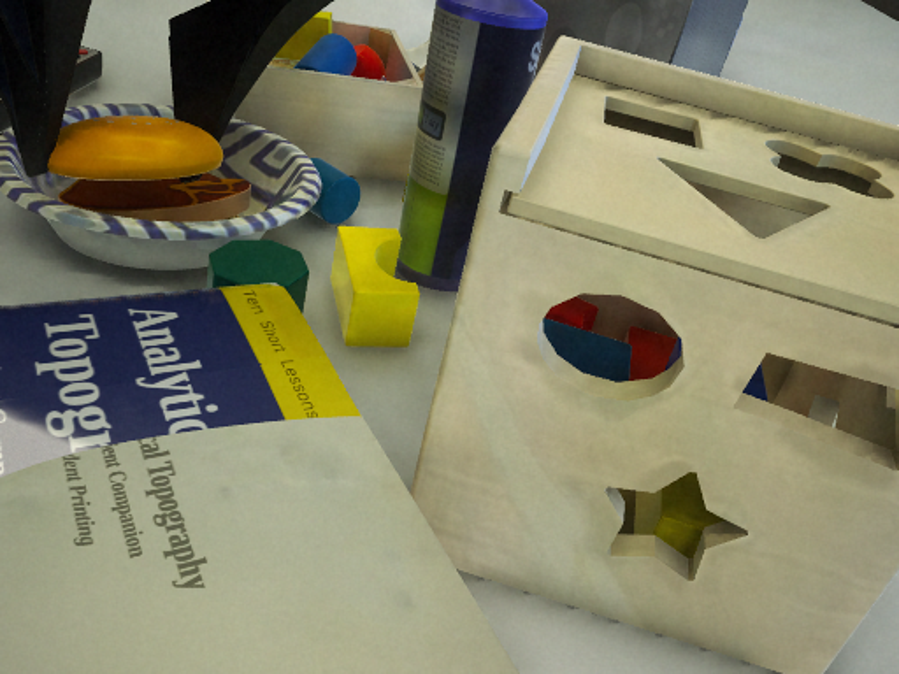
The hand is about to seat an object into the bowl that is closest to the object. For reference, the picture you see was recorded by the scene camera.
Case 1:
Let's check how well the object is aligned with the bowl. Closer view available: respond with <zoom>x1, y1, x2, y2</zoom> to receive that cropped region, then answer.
<zoom>0, 0, 530, 530</zoom>
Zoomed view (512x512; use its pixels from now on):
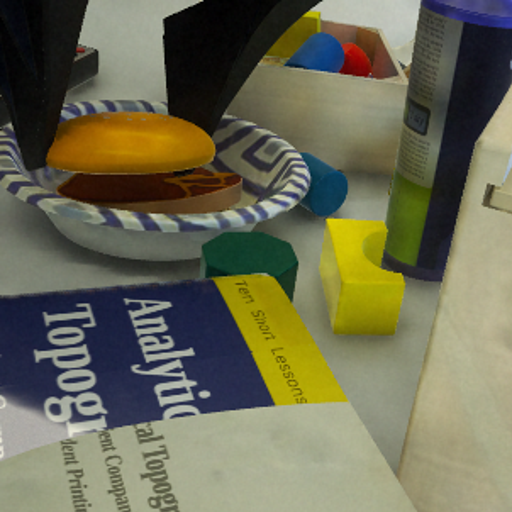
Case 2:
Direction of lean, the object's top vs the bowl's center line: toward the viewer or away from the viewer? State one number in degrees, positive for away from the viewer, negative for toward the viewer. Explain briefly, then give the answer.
Lower end at (129,162)
20 mm back along its center line: (125,116)
If it were straight, that would be at (129,119)
The difference has a component of 4.3 px away from the viewer
At about 0.85 px/mm, that's 4.3 / 0.85 = 5.1 mm
Its top leans asin(5.1 / 20) = 15° that way, so its lower end points toward the viewer
Answer: 15
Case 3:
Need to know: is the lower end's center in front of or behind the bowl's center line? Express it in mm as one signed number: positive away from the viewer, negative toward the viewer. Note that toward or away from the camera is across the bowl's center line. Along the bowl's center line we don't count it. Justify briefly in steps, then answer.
Lower end at (129,162), bowl at (157,152)
Gap along the axis ≈ 12.2 mm
Pushed straight in, it lands at (129,187)
Its miss has a component of 36.4 px toward the viewer
Scale that way ≈ 0.88 px/mm
Offset = 36.4 / 0.88 = 41.4 mm
Answer: -41.4
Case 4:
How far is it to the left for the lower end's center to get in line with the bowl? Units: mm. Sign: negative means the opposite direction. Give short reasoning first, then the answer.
Lower end at (129,162), bowl at (157,152)
Gap along the axis ≈ 12.2 mm
Pushed straight in, it lands at (129,187)
Its miss has a component of 28.1 px to the left
Scale that way ≈ 2.23 px/mm
Offset = 28.1 / 2.23 = 12.6 mm
Answer: -12.6
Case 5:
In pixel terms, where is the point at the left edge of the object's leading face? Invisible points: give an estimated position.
(41,162)
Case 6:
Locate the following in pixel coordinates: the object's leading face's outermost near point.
(126,176)
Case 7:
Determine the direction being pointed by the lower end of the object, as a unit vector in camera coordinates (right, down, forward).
[-0.04, 0.94, 0.35]
